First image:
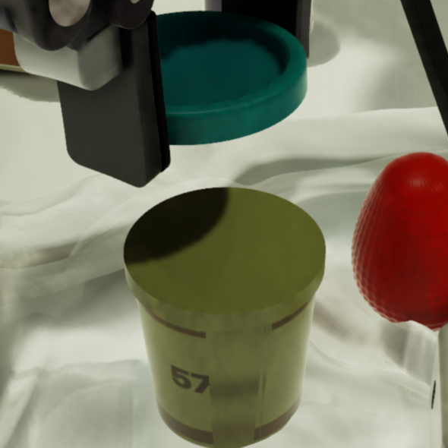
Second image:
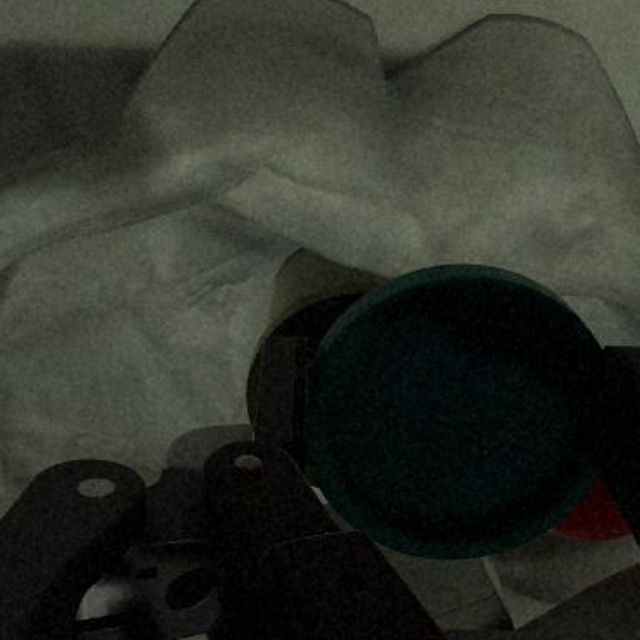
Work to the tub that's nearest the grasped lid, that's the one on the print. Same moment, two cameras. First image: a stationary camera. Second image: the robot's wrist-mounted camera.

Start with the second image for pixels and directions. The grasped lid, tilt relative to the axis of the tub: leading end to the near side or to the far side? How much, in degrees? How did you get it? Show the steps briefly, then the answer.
Leading end at (453, 407)
10 mm back along its center line: (463, 435)
If it were straight, that would be at (463, 439)
The difference has a component of 3.6 px to the near side
At about 5.42 px/mm, that's 3.6 / 5.42 = 0.7 mm
Its back end leans asin(0.7 / 10) = 4° that way, so its leading end points to the far side
Answer: far side, 4°
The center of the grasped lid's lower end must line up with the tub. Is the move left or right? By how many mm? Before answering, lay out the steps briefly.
Leading end at (453, 407), tub at (360, 398)
Gap along the axis ≈ 30.9 mm
Pushed straight on, it lands at (428, 329)
Its miss has a component of 81.4 px right
Scale that way ≈ 5.07 px/mm
Offset = 81.4 / 5.07 = 16.1 mm
Answer: left, 16.1 mm
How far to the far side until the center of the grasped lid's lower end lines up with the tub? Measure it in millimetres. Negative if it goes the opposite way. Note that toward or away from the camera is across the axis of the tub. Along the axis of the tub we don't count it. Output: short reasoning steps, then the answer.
The second image: leading end at (453, 407), tub at (360, 398)
The first image: leading end at (196, 87), tub at (226, 245)
Let g be the gap along the axis, d the offset away from the second image's camera, and s the offset to the right in the second image
s ≈ 16.1 mm
In the second image it looks 3.6 mm out along the axis: 0.49 g + 0.87 d - 0.07 s = 3.6
In the first image it looks 36.0 mm out along the axis: 0.78 g - 0.21 d + 0.6 s = 36.0
Solving: g = 30.6 mm, d = -11.8 mm
Answer: 11.8
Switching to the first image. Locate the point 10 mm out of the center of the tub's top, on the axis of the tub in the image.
(225, 210)
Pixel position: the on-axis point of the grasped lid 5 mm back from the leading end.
(194, 67)
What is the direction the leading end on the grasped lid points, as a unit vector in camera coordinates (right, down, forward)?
[-0.01, 0.82, 0.58]
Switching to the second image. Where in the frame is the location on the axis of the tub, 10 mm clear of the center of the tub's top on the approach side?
(364, 424)
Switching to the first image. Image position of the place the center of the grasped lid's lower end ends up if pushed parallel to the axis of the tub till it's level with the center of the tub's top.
(200, 196)
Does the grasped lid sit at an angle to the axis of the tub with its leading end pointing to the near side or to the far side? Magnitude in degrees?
near side, 2°
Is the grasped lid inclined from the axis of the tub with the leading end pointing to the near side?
yes
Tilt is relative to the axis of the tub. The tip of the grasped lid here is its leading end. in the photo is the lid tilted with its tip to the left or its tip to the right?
right
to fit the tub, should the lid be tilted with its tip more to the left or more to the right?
left
